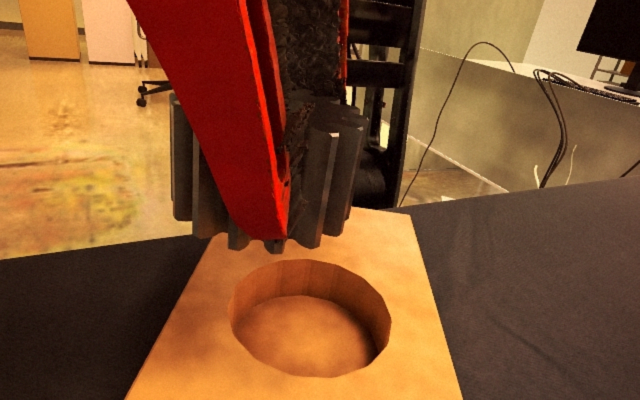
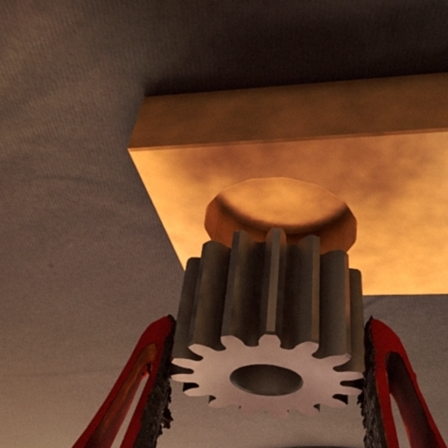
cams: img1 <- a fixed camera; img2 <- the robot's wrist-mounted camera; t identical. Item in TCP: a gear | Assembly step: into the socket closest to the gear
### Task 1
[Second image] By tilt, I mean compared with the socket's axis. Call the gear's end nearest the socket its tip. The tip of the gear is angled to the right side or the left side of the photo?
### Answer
It is angled to the left side.
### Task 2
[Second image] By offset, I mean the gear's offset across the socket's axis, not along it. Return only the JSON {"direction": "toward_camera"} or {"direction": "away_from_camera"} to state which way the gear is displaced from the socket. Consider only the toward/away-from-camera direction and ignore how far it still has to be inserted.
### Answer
{"direction": "toward_camera"}
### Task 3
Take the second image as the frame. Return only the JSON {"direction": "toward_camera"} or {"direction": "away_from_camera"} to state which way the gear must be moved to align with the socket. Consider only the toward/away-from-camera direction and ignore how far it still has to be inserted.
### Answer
{"direction": "away_from_camera"}
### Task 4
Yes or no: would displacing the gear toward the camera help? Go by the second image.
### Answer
No
